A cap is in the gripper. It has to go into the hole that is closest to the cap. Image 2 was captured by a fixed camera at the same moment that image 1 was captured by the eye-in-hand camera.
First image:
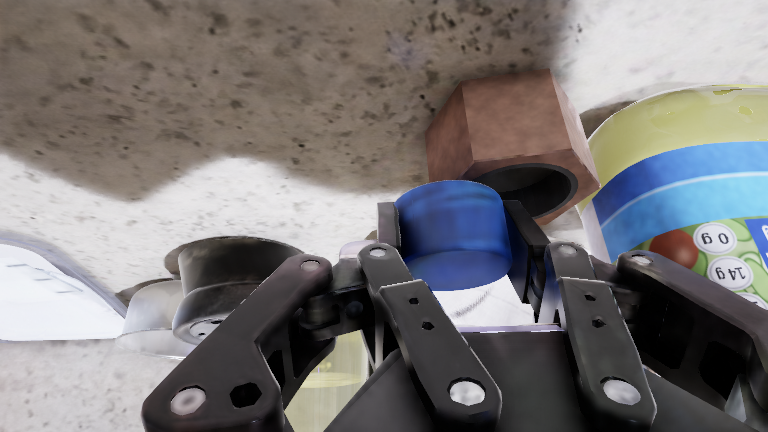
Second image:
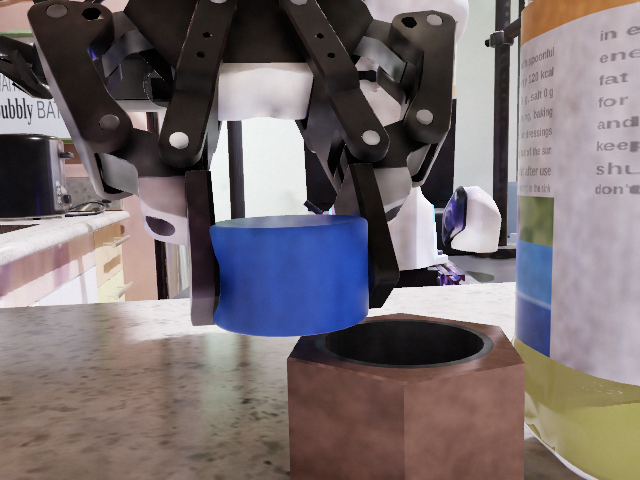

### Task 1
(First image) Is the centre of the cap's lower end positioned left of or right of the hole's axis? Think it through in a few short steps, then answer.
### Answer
Leading end at (445, 208), hole at (514, 197)
Gap along the axis ≈ 7.4 mm
Pushed straight in, it lands at (443, 191)
Its miss has a component of 69.2 px left
Scale that way ≈ 2.59 px/mm
Offset = 69.2 / 2.59 = 26.7 mm
So: Left
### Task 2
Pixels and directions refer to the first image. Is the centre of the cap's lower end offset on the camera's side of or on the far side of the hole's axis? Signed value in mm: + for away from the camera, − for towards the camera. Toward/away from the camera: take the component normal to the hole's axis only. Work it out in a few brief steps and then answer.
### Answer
The first image: leading end at (445, 208), hole at (514, 197)
The second image: leading end at (291, 316), hole at (402, 340)
Let g be the gap along the axis, d the offset away from the first image's camera, and s the offset to the right in the first image
s ≈ -26.7 mm
In the first image it looks -1.1 mm out along the axis: 0.88 g + 0.48 d + 0.04 s = -1.1
In the second image it looks 5.9 mm out along the axis: 0.96 g - 0.22 d + 0.16 s = 5.9
Solving: g = 7.5 mm, d = -13.7 mm
So: -13.7
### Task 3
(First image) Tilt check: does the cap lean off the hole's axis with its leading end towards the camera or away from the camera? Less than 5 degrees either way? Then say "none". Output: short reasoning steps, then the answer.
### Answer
If it were straight, the cap would be seen about 61° from end-on
It's seen about 61° from end-on
Its back end leans 61 - 61 = 0°
So: none
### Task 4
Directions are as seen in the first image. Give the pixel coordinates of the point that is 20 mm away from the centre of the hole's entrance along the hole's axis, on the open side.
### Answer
(523, 242)
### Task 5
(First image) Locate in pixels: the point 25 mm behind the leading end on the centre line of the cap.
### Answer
(451, 269)
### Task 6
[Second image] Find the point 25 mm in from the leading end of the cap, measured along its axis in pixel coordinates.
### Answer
(287, 224)
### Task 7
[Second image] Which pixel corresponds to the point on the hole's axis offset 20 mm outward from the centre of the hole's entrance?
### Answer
(401, 267)
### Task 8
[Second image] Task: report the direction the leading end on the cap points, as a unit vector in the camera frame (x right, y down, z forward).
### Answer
[0.03, 0.99, 0.12]
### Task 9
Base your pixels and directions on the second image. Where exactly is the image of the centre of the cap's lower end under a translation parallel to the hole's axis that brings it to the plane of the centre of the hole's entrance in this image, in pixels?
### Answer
(291, 343)
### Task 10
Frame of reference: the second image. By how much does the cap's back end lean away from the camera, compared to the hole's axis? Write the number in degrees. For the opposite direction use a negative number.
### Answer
-1
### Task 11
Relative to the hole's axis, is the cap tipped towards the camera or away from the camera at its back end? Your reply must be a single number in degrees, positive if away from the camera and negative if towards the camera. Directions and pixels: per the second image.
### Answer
-1
